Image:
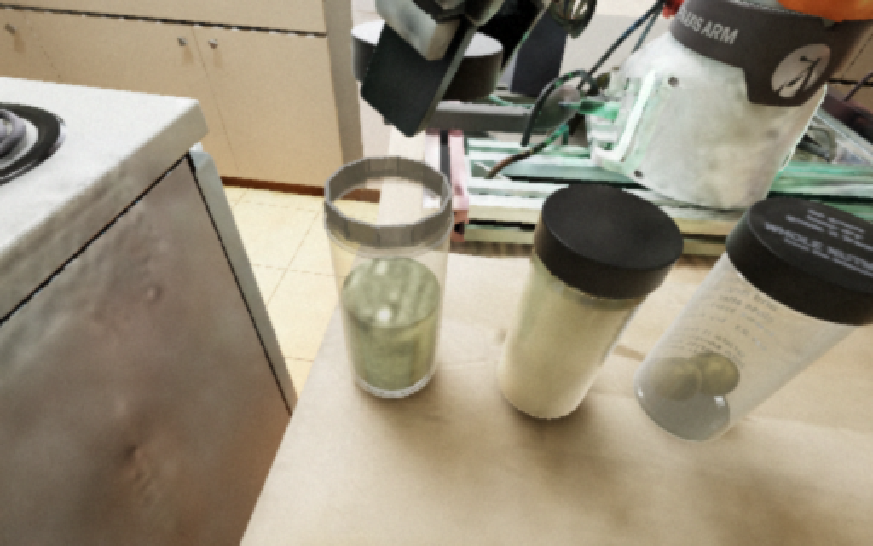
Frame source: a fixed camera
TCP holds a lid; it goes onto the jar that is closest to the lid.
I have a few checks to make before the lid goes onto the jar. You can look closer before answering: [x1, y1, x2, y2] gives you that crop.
[210, 0, 520, 310]
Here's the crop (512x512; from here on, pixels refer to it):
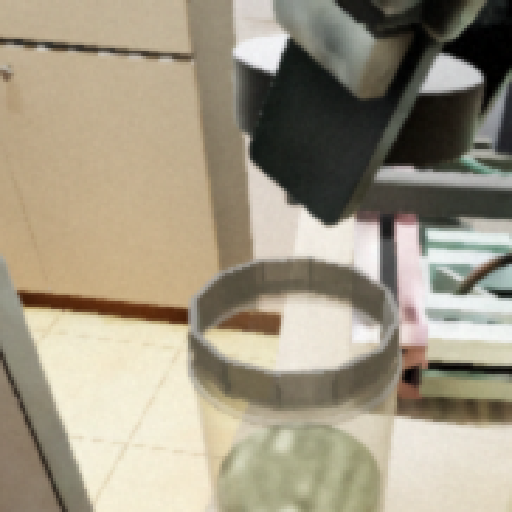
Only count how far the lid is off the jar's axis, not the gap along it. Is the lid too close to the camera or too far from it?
Too far
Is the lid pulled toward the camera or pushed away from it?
pushed
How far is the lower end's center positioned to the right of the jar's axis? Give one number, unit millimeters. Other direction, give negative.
12.1
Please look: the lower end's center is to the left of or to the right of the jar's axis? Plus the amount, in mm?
Right, 12.1 mm
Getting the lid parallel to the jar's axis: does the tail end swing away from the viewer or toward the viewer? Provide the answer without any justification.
Toward
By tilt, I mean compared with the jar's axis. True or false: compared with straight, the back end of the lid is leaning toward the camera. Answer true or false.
false
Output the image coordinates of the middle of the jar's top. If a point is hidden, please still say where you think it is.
x=296, y=309
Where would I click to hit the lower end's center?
x=355, y=127
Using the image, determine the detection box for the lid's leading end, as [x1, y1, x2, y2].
[235, 95, 473, 168]
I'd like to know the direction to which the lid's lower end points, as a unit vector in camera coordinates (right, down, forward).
[-0.10, 0.76, 0.64]
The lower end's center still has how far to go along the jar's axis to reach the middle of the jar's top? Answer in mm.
27.0 mm
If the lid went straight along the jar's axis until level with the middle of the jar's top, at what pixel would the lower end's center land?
x=351, y=244
